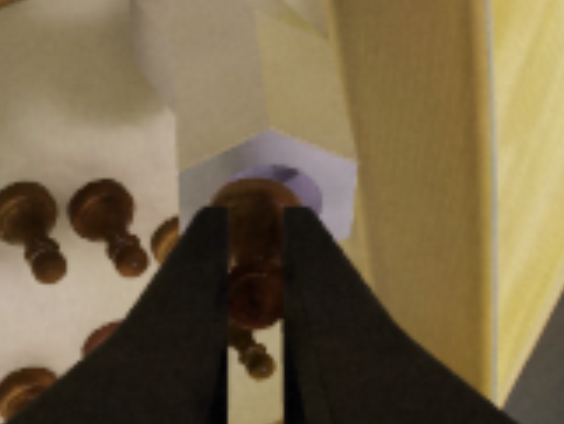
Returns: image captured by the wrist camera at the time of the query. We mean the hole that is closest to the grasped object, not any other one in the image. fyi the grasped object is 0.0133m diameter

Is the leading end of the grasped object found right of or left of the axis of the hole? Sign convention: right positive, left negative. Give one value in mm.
-1.9

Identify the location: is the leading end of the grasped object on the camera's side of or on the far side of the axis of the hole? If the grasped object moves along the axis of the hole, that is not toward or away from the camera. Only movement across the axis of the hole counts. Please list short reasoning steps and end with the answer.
Leading end at (254, 219), hole at (267, 206)
Gap along the axis ≈ 10.5 mm
Pushed straight in, it lands at (248, 164)
Its miss has a component of 43.2 px towards the camera
Scale that way ≈ 5.28 px/mm
Offset = 43.2 / 5.28 = 8.2 mm
So: Camera's side

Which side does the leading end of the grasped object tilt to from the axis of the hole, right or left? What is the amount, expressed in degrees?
3° right

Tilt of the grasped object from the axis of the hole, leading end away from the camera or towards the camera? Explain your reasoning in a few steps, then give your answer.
If it were straight, the grasped object would be seen about 45° from end-on
It's seen about 33° from end-on
Its back end leans 45 - 33 = 12° towards the camera, so its leading end points away from the camera
So: Away

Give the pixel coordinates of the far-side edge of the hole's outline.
(271, 244)

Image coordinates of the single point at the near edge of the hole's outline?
(262, 165)

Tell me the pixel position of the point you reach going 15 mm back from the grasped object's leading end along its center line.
(254, 289)

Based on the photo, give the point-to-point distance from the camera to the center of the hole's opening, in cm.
14.5 cm

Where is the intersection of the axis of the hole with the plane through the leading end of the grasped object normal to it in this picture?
(273, 260)
